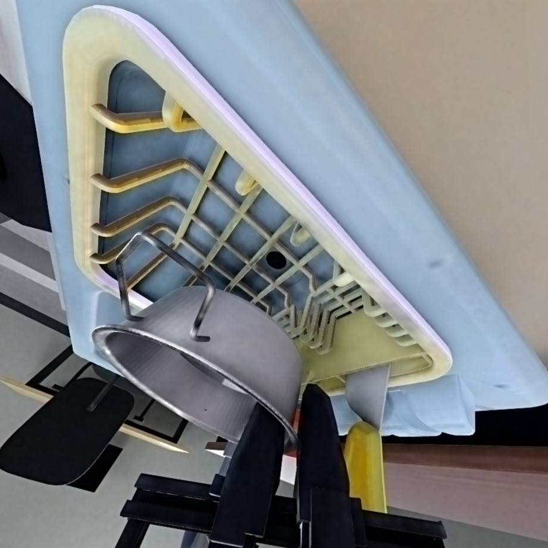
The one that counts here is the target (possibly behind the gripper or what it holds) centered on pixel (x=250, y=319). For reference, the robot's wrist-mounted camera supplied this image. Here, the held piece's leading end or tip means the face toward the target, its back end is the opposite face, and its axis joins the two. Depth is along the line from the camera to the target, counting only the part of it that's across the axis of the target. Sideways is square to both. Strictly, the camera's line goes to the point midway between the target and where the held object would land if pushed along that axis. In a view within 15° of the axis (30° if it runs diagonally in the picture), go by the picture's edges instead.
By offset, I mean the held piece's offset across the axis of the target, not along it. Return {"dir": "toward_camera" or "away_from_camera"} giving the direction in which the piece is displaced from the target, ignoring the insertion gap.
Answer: {"dir": "away_from_camera"}

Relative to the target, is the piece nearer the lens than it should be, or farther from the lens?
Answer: Farther

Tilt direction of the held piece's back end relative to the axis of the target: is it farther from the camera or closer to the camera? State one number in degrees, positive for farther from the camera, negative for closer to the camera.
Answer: 0
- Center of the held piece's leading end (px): (234, 343)
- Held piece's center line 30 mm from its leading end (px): (201, 392)
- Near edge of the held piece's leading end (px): (253, 301)
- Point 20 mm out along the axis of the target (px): (235, 349)
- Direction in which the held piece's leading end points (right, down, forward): [0.34, -0.64, 0.69]
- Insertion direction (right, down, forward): [0.24, -0.69, 0.68]
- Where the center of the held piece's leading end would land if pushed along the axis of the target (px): (241, 329)
